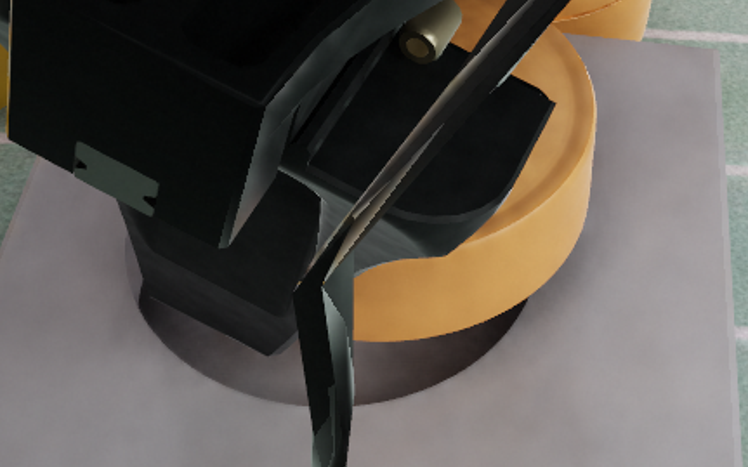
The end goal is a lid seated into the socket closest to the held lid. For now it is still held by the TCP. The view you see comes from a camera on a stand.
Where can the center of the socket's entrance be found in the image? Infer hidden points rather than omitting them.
x=336, y=234

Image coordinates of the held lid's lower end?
x=390, y=183

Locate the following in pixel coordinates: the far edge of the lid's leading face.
x=388, y=52

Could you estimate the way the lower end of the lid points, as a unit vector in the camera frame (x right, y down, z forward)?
[-0.03, 0.67, 0.74]

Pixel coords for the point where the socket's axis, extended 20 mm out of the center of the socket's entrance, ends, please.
x=334, y=144

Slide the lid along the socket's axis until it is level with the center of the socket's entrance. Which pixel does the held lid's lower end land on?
x=389, y=205

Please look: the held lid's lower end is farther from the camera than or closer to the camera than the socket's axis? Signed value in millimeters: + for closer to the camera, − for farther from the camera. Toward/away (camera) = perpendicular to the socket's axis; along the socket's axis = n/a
-6.1

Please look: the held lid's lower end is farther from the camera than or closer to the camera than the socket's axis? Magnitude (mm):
farther, 6.1 mm

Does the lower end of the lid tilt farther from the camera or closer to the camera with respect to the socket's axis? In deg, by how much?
closer, 2°

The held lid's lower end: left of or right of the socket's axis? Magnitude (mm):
right, 8.3 mm

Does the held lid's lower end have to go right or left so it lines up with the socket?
left

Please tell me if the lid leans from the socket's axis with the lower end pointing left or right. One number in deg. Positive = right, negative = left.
3

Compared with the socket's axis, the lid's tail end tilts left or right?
left
